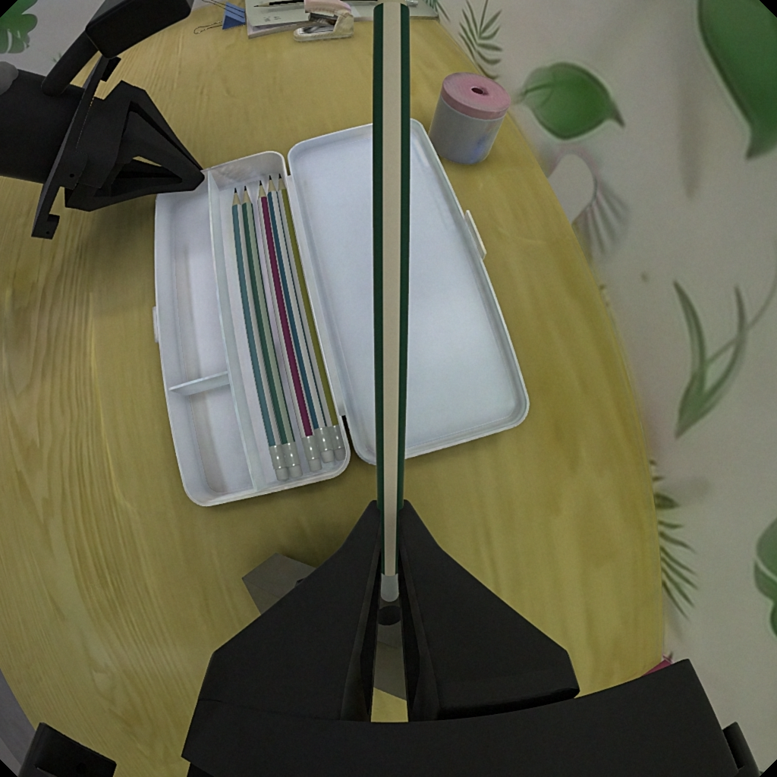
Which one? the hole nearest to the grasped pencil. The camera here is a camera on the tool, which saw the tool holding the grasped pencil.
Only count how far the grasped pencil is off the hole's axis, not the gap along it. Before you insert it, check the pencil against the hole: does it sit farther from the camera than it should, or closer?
Farther
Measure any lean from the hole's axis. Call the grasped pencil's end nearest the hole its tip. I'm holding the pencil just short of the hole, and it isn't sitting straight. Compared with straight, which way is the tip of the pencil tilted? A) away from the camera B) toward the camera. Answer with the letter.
A
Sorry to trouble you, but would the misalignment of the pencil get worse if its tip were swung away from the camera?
Yes
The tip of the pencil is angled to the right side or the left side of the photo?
It is angled to the left side.
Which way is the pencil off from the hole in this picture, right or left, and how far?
Right, 2.3 mm
